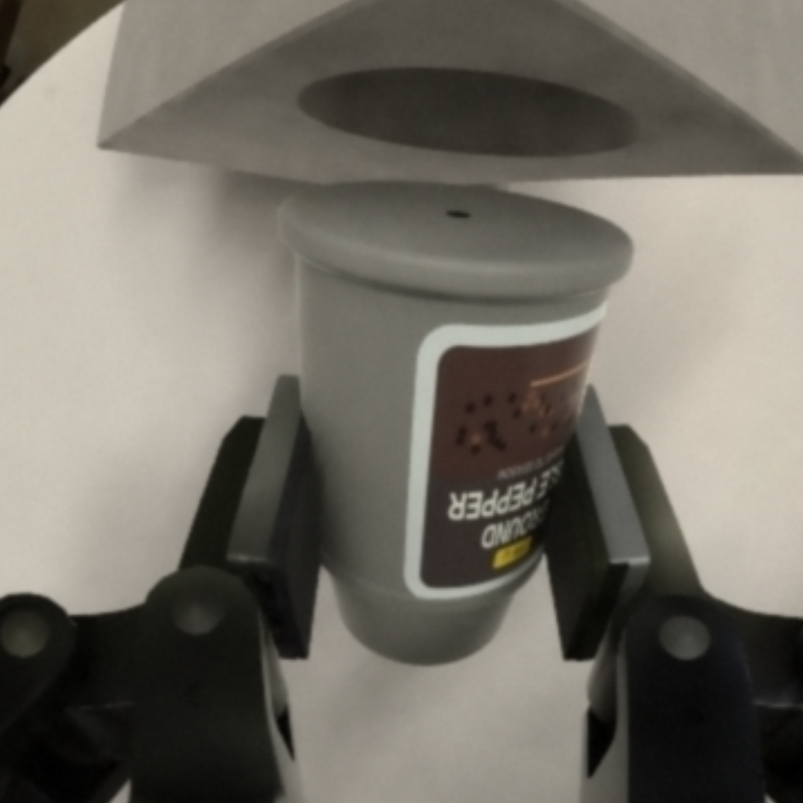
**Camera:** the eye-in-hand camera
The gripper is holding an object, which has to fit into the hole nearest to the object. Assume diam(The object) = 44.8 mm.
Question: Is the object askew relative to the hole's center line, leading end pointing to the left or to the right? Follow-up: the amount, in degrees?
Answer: 2 deg right

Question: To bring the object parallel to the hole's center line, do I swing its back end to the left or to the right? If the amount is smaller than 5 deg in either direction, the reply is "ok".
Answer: ok

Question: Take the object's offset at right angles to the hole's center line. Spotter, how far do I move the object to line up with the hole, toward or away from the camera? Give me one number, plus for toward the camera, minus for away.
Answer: -3.0 mm

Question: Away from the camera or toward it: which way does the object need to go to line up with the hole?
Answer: away

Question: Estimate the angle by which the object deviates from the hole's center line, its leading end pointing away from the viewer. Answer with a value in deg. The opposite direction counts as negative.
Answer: -18

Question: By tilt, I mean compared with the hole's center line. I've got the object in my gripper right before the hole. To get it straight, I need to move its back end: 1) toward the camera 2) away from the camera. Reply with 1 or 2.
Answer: 1

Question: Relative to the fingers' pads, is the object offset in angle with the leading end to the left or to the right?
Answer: Right
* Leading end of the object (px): (459, 208)
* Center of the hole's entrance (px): (469, 122)
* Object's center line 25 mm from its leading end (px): (438, 384)
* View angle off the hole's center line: 77 deg
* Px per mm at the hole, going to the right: 7.5
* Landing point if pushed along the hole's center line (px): (468, 117)
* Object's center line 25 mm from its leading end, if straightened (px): (442, 404)
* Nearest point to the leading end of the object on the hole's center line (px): (460, 211)
